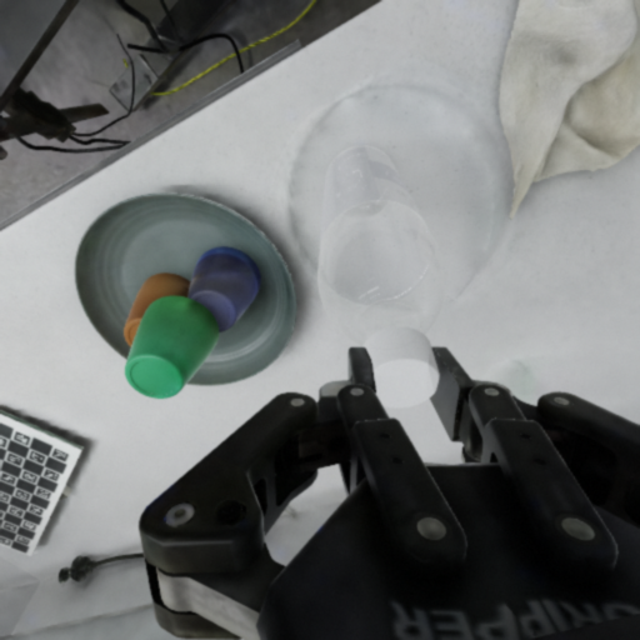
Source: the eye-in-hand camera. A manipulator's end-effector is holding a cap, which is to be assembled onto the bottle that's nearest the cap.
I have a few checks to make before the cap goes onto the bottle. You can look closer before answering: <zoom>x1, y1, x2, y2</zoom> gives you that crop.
<zoom>320, 260, 480, 420</zoom>
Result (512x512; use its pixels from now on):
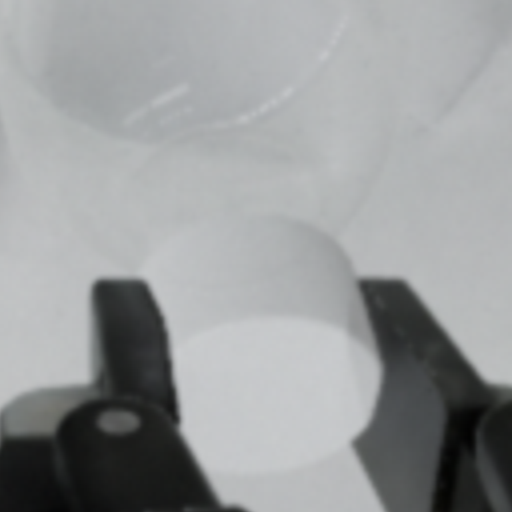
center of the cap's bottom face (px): (241, 298)

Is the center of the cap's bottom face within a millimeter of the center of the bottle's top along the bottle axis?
no

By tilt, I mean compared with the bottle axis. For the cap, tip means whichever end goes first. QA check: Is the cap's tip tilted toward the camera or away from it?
The tip is tilted 8.0° toward the camera.

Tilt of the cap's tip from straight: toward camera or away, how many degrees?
Toward, 8.0°
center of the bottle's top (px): (229, 227)
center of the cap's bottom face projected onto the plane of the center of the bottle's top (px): (225, 218)

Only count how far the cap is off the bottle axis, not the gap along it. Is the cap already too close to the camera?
Yes

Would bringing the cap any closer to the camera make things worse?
Yes
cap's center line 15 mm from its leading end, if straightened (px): (257, 373)
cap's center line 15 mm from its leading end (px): (259, 385)
